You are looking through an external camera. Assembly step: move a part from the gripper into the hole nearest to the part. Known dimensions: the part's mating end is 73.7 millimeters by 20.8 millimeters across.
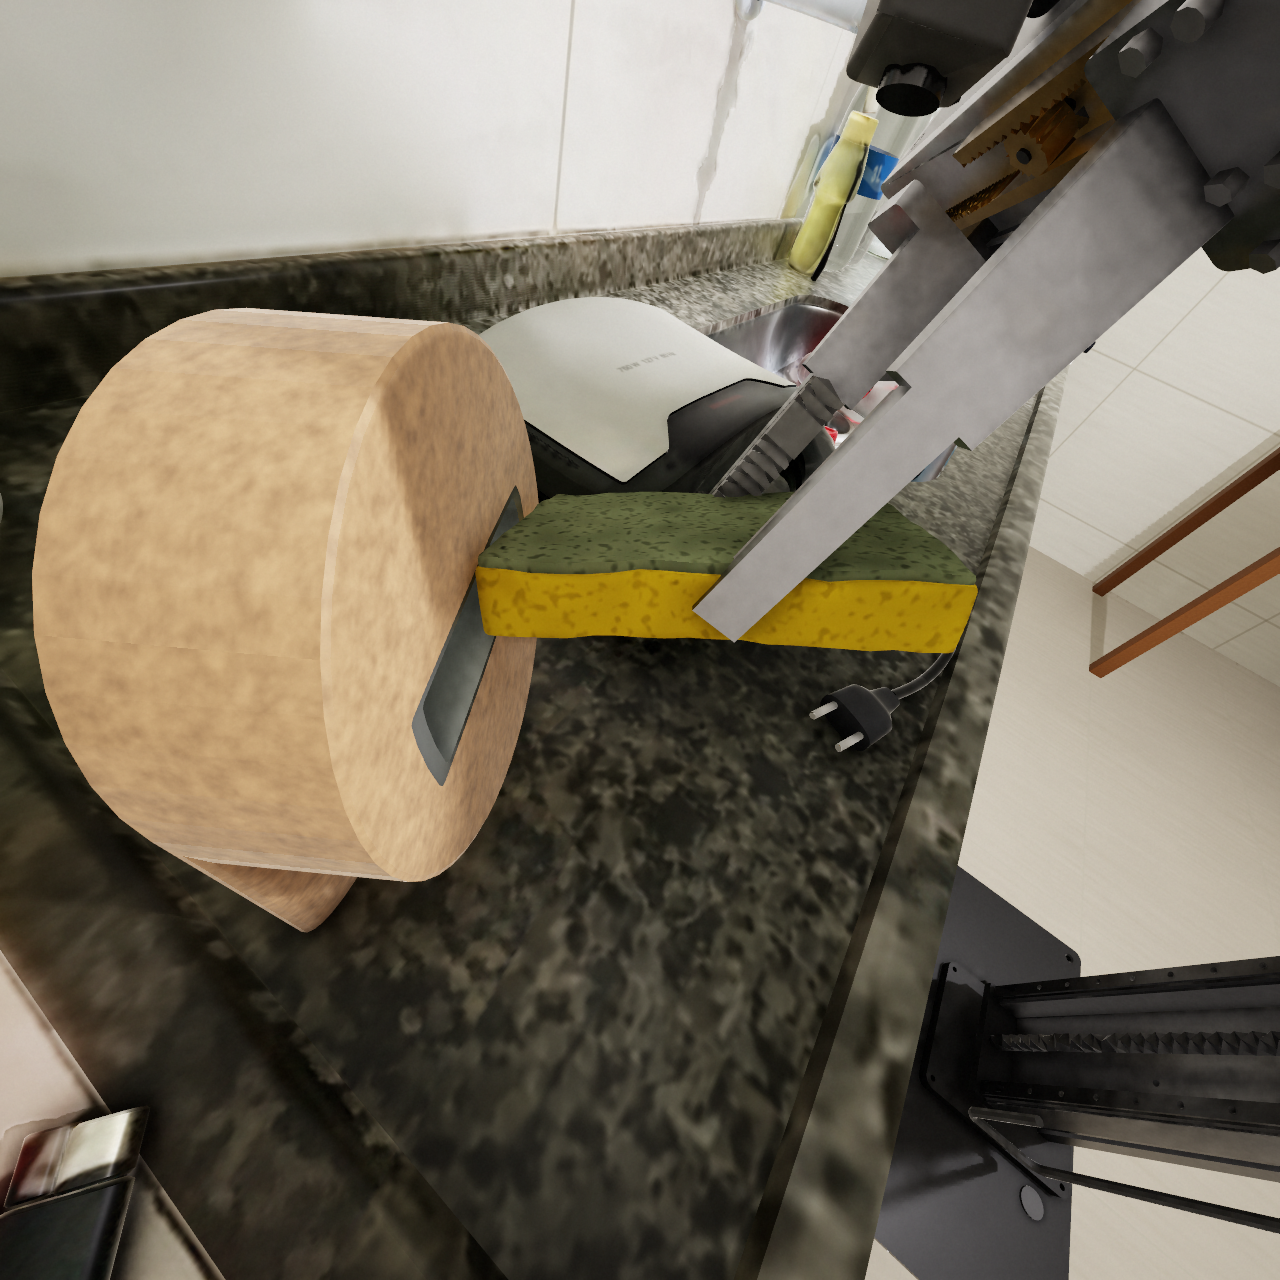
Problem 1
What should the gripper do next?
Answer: Tilt the part's rear end 3 deg down in the image and 3 deg away from the camera, pivoting on its leading end. Turn it 21 deg counterclockwise, as seen from its rear end. Move the part 17.7 mm down in the image and 18.4 mm toward the camera. Then push it straight in.
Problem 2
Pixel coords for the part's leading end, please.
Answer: (522, 549)
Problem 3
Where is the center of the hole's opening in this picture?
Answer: (484, 611)
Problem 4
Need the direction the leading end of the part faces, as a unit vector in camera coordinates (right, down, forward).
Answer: [-1.00, -0.04, 0.08]
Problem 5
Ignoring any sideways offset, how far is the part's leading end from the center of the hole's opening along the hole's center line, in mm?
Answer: 3.9 mm
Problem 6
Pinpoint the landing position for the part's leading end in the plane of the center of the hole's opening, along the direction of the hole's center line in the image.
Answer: (509, 548)
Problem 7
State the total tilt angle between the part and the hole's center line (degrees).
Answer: 4 deg
